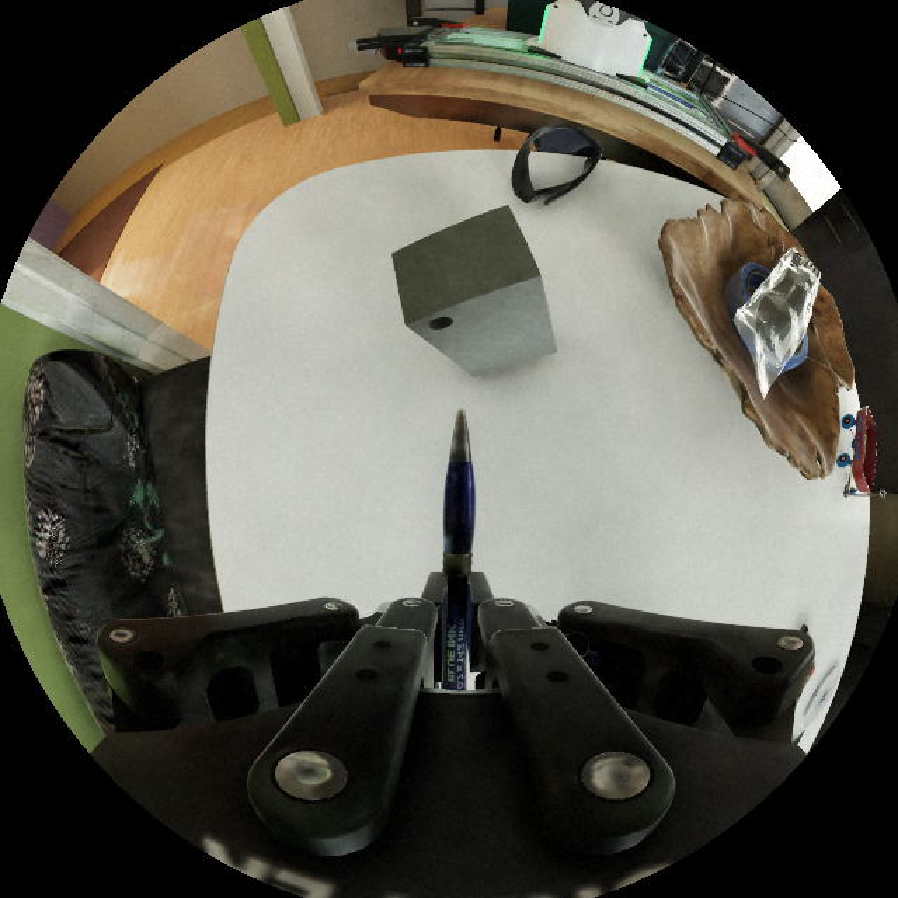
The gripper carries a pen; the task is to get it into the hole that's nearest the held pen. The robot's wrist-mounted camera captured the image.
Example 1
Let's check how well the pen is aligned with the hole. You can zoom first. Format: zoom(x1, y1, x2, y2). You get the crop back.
zoom(290, 250, 570, 530)
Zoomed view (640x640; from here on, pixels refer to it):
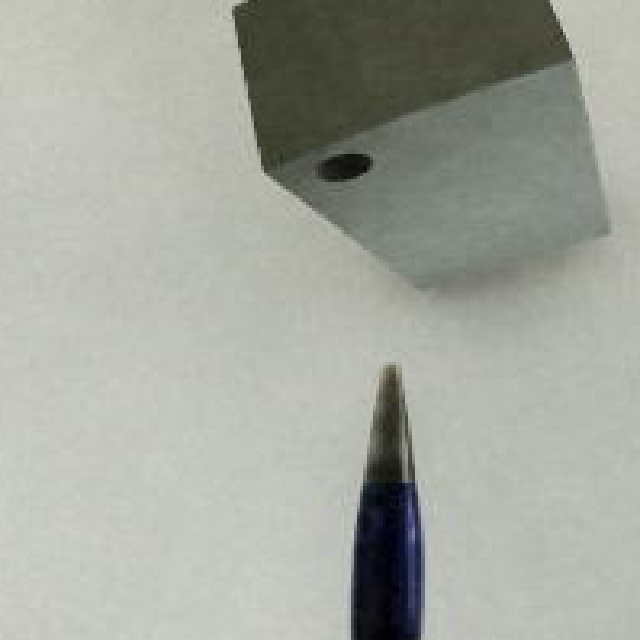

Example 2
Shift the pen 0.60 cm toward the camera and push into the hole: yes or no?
No. Tilt the pen's rear end 13 degrees right, pivoting on its leading end. Then make that move, and slide it straight in.
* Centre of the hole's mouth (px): [344, 167]
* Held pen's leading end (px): [391, 364]
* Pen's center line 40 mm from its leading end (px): [386, 618]
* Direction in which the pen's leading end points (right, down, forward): [0.02, -0.99, 0.11]
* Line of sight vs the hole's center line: 61 degrees

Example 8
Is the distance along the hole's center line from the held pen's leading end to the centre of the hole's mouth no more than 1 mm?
No
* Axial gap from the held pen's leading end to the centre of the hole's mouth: 3.30 cm
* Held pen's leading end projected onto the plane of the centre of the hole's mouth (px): [348, 183]
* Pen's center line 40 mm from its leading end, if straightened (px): [446, 612]
